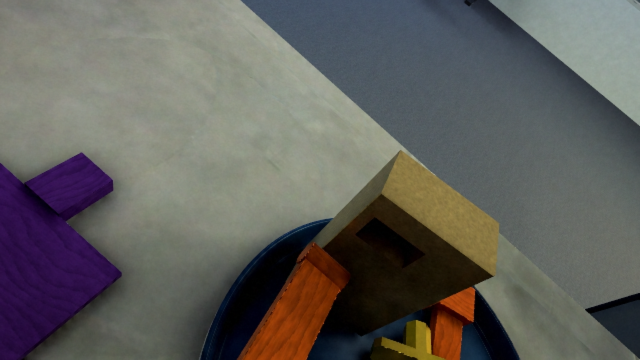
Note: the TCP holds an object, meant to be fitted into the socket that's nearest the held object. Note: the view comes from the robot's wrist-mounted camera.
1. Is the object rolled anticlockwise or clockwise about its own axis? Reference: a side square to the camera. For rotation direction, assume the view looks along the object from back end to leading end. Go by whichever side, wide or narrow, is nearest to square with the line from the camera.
clockwise

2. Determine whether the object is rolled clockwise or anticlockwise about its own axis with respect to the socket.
clockwise

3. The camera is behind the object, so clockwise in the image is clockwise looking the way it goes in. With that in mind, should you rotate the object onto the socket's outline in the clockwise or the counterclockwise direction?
Rotate it in the counterclockwise direction.

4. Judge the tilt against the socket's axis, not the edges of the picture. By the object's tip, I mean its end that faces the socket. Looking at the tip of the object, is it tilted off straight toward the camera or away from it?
Away

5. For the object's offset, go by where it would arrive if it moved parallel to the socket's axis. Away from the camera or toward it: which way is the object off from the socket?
away

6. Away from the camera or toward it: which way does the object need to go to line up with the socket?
toward

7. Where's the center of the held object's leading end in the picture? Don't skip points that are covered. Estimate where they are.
[328, 258]

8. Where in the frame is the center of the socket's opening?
[389, 244]

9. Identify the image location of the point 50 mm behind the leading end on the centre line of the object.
[283, 340]

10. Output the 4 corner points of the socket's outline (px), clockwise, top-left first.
[354, 234], [374, 217], [425, 254], [402, 268]

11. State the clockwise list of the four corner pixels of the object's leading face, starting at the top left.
[306, 245], [315, 239], [351, 271], [342, 276]

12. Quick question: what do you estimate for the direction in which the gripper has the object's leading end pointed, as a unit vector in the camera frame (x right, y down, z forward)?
[0.42, -0.56, 0.72]

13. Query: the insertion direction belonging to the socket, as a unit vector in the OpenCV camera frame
[0.40, -0.59, 0.70]

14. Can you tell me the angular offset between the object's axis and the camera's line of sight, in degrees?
54°

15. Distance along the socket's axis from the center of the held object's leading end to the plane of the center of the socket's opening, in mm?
11.8 mm

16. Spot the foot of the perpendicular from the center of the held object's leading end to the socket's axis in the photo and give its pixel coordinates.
[382, 261]

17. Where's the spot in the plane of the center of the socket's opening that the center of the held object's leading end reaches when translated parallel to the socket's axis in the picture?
[336, 242]

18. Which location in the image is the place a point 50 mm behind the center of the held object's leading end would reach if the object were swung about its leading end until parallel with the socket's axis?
[285, 343]
